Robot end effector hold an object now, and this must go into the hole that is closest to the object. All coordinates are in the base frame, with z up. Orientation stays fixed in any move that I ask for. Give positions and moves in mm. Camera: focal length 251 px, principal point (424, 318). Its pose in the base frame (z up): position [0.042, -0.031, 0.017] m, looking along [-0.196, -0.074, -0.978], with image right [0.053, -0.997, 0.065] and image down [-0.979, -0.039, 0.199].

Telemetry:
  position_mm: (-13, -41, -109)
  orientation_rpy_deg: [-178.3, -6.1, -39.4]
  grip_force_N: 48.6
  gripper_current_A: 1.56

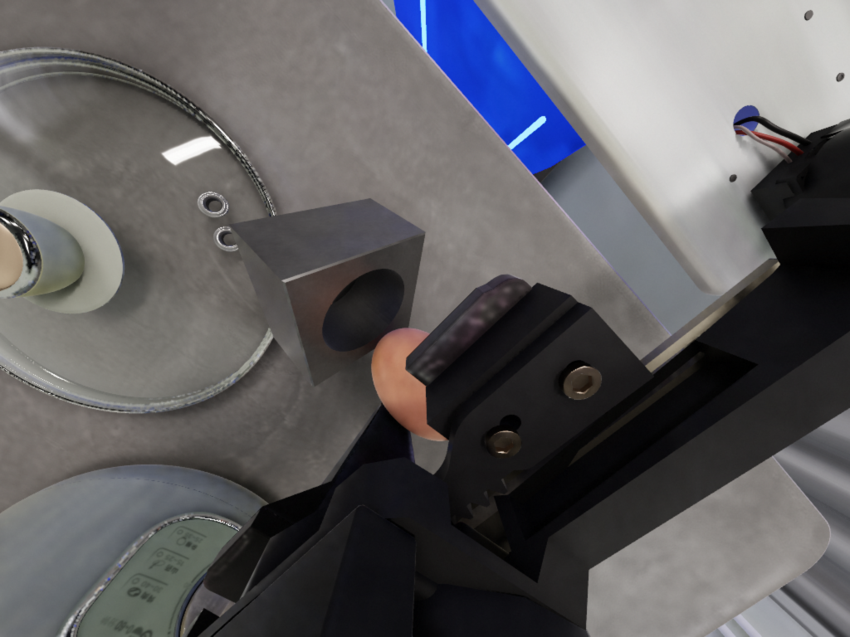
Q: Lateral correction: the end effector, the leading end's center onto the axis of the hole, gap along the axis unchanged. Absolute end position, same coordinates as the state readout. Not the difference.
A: (4, -35, -87)
